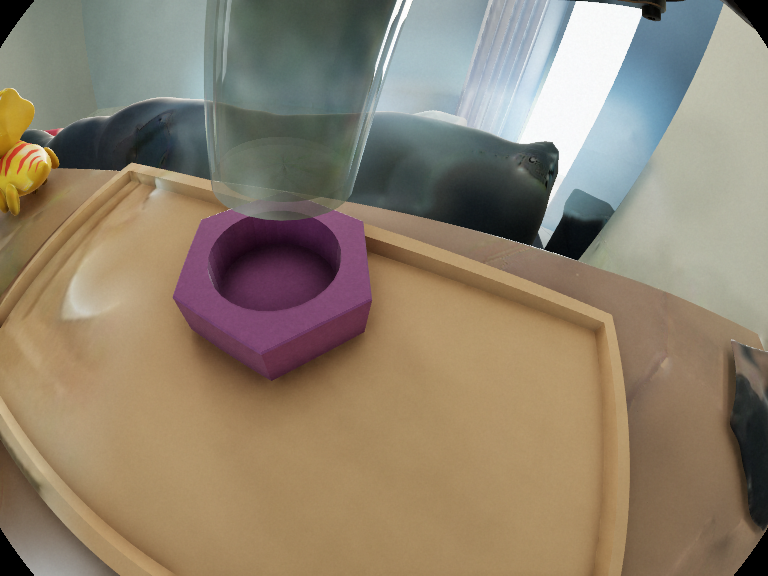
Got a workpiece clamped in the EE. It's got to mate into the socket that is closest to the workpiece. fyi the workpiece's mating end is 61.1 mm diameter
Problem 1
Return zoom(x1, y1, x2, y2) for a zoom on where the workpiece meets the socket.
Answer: zoom(50, 0, 490, 440)
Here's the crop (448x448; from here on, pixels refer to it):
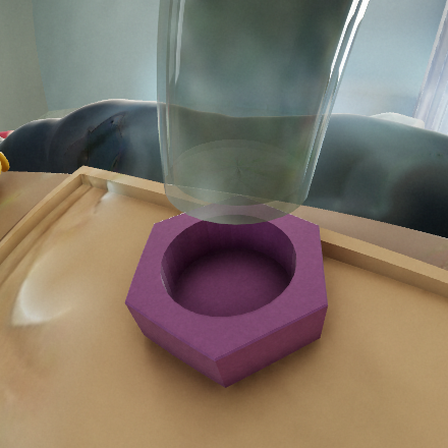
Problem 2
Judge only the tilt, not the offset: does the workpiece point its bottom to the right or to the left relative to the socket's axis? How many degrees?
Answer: Left, 5.2 degrees
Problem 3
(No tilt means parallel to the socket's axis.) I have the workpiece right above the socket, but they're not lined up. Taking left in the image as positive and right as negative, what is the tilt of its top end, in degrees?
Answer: -5.2°
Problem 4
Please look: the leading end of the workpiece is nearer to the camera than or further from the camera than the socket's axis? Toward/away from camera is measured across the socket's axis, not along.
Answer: Further
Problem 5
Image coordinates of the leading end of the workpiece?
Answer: (237, 178)
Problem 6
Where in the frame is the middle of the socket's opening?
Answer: (227, 258)
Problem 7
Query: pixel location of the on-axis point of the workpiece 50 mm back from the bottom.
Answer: (251, 56)
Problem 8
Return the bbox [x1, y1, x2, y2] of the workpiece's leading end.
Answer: [164, 147, 308, 224]
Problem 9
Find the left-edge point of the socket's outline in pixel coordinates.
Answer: (160, 267)
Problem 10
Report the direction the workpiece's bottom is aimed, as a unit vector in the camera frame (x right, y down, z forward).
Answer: [-0.25, 0.63, 0.74]
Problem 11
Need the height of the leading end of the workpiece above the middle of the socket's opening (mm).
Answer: 37.2 mm
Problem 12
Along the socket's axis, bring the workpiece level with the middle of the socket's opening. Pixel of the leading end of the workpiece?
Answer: (240, 244)
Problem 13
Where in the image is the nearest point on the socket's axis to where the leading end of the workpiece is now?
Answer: (220, 191)
